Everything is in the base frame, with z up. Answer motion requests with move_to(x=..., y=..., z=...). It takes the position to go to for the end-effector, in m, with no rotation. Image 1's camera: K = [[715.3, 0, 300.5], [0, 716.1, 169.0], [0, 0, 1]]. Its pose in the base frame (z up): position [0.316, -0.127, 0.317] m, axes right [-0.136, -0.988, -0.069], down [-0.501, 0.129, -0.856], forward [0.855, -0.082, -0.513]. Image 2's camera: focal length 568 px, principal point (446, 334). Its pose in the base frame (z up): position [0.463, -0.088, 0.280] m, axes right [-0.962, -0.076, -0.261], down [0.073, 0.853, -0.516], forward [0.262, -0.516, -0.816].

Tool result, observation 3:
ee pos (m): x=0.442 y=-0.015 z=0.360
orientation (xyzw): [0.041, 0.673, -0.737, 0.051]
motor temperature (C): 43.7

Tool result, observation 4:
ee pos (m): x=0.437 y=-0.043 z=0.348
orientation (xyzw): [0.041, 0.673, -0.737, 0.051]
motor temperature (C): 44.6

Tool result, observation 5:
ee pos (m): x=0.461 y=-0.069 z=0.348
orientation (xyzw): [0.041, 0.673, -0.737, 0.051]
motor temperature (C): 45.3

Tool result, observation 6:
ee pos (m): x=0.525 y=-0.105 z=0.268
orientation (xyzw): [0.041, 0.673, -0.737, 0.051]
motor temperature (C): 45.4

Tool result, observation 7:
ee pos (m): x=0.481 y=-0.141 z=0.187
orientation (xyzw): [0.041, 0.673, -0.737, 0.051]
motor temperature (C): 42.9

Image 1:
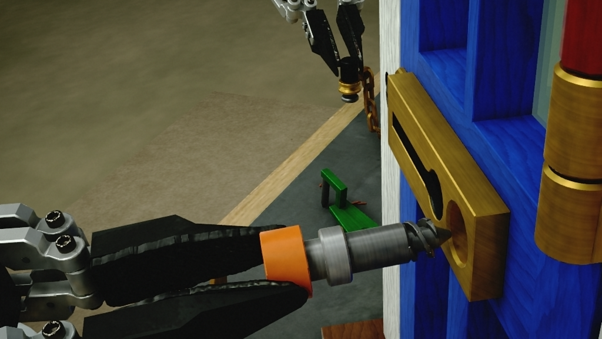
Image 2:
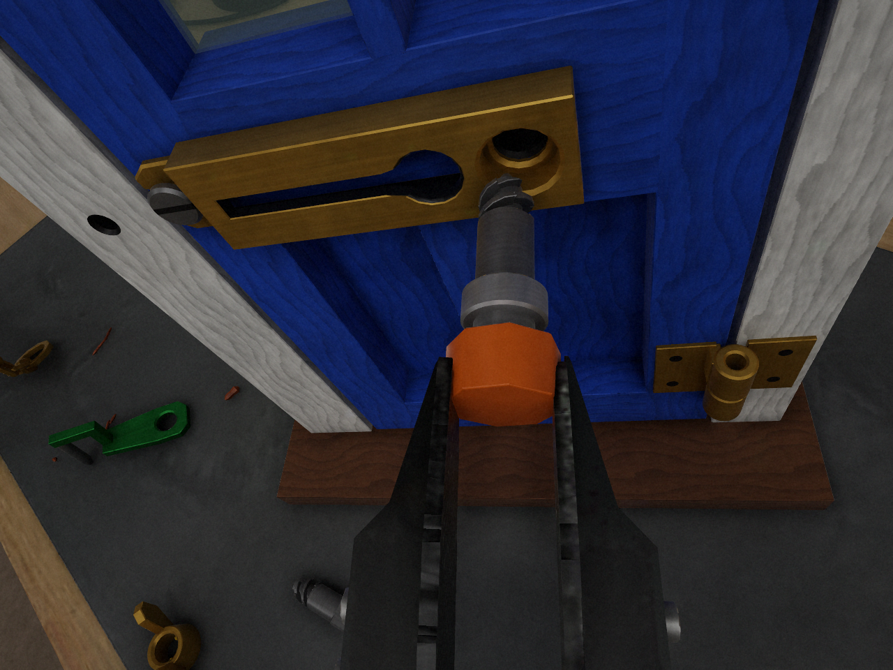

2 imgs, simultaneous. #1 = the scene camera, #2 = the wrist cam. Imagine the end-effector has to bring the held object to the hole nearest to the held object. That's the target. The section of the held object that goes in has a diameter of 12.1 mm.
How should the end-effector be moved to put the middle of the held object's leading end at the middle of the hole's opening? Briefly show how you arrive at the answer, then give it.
Now at x=0.481 y=-0.141 z=0.187
Move by x=-0.003 y=-0.001 z=0.002
x: 0.481 - 0.003 = 0.478
y: -0.141 - 0.001 = -0.142
z: 0.187 + 0.002 = 0.189
Final answer: move_to(x=0.478, y=-0.142, z=0.189)
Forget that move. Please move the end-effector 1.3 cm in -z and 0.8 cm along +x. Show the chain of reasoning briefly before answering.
Now at x=0.481 y=-0.141 z=0.187
Move by x=0.008 y=0.000 z=-0.013
x: 0.481 + 0.008 = 0.489
y: -0.141 + 0.000 = -0.141
z: 0.187 - 0.013 = 0.174
Final answer: move_to(x=0.489, y=-0.141, z=0.174)
